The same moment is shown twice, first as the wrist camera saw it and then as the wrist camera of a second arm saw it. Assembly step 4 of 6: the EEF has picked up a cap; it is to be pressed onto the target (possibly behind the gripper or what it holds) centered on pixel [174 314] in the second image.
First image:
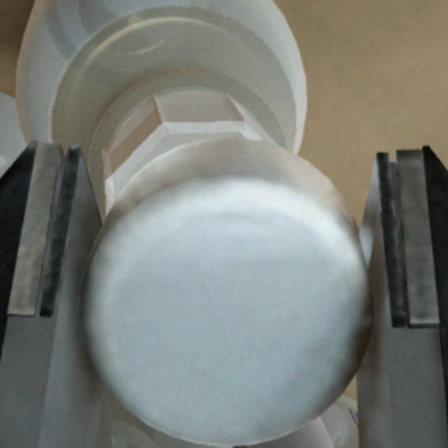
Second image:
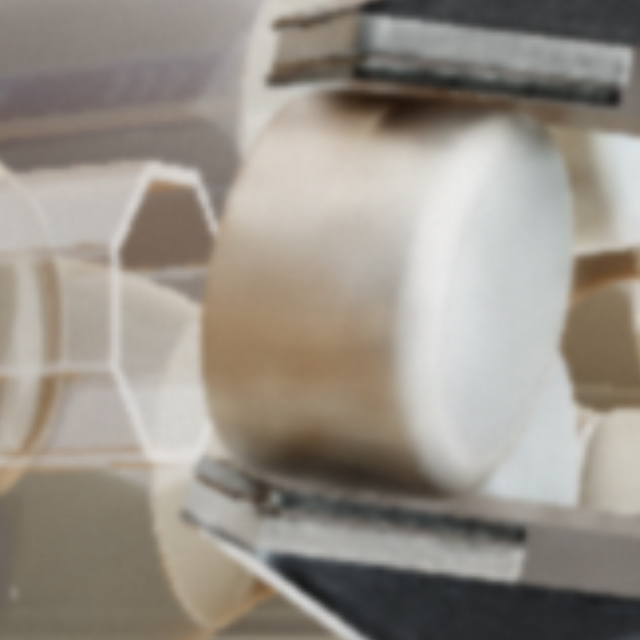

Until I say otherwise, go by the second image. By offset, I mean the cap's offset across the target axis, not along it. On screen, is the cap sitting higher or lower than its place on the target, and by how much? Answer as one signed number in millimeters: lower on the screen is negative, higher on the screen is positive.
+2 mm
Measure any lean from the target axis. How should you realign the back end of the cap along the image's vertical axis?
Tilt it up
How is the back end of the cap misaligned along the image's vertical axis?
Tilted down
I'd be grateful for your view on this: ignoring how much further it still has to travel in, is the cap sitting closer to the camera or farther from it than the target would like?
farther
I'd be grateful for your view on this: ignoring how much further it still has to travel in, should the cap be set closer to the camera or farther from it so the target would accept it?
closer
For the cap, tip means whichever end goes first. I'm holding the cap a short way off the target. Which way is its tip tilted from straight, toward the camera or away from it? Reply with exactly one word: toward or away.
away
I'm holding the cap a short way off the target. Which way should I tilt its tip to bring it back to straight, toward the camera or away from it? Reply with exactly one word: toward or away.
toward
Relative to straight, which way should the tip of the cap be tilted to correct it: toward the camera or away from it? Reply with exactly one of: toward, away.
toward
